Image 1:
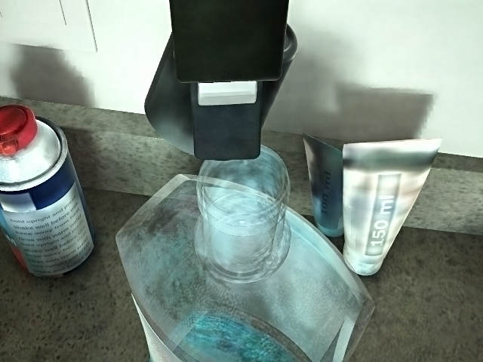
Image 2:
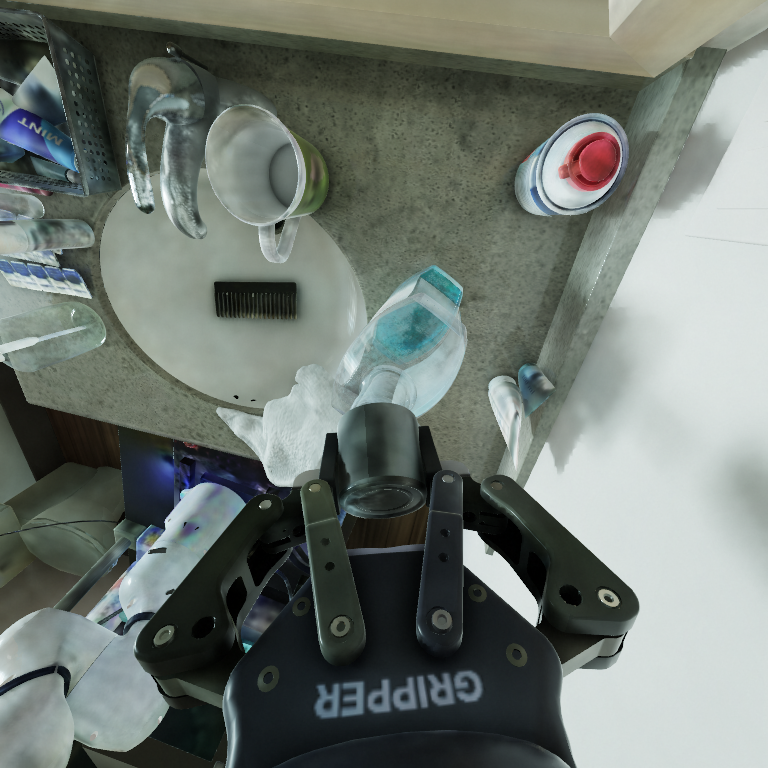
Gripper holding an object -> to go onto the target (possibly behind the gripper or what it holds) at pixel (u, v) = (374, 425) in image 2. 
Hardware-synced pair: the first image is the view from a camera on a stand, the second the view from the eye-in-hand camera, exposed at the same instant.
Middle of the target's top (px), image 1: (243, 176)
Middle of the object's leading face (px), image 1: (201, 122)
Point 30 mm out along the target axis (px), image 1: (243, 124)
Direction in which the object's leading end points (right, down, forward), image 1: [-0.36, 0.73, 0.58]
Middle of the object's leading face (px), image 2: (377, 426)
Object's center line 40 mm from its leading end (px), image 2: (383, 498)
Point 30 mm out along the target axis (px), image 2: (363, 456)
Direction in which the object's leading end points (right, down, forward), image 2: [-0.08, -0.74, 0.67]
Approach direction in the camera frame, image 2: [0.19, -0.44, 0.88]
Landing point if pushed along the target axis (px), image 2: (385, 405)
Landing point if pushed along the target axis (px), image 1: (203, 161)
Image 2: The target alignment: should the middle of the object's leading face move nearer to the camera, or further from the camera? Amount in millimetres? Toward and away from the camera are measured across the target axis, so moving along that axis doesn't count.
Further, 17 mm
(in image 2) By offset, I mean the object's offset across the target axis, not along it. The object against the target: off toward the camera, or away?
toward the camera
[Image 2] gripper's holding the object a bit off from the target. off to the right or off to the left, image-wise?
to the right
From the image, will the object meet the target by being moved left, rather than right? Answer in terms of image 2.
Yes
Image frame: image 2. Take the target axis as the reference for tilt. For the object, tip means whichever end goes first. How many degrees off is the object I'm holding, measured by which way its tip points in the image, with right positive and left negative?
-20°
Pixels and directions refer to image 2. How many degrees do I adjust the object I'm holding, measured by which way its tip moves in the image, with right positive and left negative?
20°
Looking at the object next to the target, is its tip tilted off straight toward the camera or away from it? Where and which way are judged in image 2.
Its tip is tilted off toward the camera.
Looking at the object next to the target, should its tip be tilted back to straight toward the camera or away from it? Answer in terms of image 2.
Its tip should be tilted back away from the camera.
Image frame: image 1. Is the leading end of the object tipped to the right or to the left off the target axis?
Left
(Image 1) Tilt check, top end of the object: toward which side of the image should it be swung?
Left
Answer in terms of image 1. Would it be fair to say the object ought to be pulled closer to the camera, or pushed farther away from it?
pulled
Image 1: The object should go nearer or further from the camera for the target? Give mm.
Nearer, 7 mm.
